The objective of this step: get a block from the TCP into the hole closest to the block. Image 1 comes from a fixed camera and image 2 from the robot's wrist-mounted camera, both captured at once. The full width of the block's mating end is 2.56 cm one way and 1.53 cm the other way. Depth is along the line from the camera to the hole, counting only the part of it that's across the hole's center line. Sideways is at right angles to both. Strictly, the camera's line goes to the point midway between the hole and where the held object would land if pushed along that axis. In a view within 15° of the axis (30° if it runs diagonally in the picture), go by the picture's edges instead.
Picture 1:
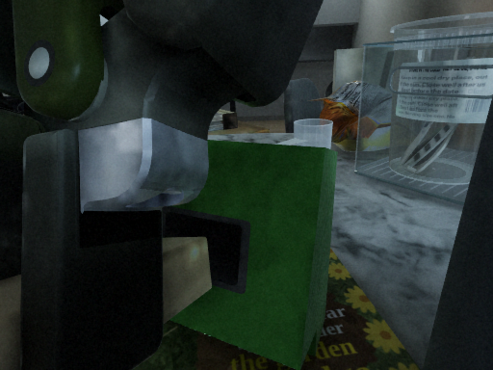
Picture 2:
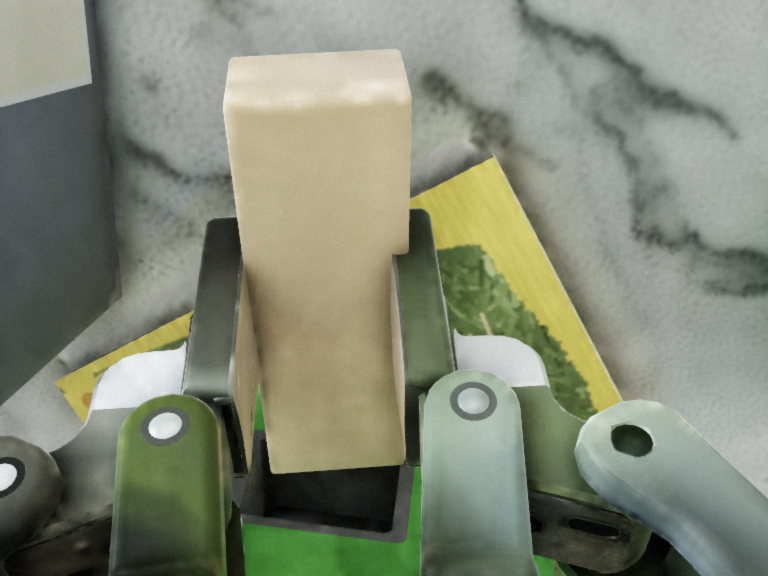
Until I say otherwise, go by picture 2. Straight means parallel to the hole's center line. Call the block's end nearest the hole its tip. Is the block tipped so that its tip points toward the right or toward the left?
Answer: Its tip points toward the right.
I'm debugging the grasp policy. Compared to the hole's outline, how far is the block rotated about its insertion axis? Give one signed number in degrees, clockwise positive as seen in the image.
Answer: -12°
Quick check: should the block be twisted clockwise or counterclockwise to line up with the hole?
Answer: clockwise
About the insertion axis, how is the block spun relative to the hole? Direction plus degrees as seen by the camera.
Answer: CCW 12°
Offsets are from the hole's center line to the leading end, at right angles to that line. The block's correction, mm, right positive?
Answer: -2.7 mm
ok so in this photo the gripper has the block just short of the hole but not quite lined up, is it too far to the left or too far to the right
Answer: too far to the right
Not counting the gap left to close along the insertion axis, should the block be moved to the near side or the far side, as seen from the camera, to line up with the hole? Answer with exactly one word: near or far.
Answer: near
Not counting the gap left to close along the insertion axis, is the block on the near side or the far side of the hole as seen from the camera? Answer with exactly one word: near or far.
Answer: far
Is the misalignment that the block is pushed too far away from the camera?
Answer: Yes
